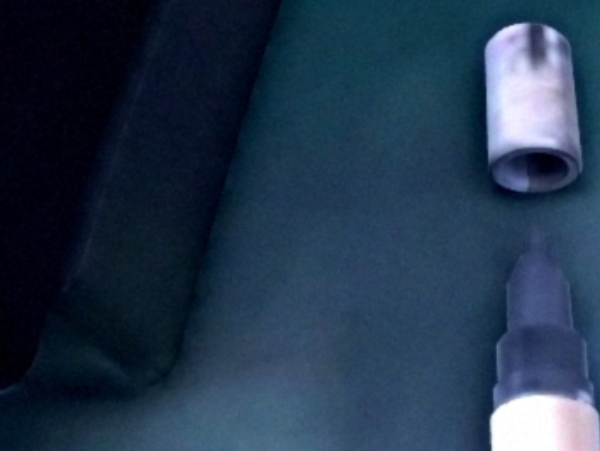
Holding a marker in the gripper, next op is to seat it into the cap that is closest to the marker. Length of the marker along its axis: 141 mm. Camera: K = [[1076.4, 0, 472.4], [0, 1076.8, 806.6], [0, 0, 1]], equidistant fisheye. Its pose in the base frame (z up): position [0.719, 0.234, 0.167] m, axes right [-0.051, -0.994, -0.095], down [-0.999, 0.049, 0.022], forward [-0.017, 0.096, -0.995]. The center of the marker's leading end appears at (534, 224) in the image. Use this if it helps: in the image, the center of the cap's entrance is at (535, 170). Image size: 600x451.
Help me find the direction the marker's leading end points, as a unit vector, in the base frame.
[1.00, -0.02, -0.05]

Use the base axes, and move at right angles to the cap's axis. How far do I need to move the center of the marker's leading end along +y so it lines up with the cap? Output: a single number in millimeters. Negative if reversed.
-0.6

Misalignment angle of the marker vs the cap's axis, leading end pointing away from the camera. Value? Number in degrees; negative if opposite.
3

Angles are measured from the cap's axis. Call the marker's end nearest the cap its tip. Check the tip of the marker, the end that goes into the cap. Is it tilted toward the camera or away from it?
Away from it

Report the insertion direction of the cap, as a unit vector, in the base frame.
[1.00, -0.02, 0.00]

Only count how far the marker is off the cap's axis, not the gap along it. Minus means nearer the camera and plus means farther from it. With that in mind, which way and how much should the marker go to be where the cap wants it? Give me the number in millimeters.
+1.9 mm

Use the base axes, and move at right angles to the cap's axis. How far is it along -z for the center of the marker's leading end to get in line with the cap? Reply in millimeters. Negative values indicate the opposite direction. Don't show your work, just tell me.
1.9

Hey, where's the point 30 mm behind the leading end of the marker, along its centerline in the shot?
(543, 389)

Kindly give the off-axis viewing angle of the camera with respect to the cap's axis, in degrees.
57°

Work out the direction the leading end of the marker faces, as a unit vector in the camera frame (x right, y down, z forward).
[-0.03, -1.00, 0.03]

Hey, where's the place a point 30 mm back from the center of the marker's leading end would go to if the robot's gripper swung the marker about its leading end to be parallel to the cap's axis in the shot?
(543, 393)

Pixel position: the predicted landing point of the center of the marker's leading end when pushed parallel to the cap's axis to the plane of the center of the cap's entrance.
(531, 164)
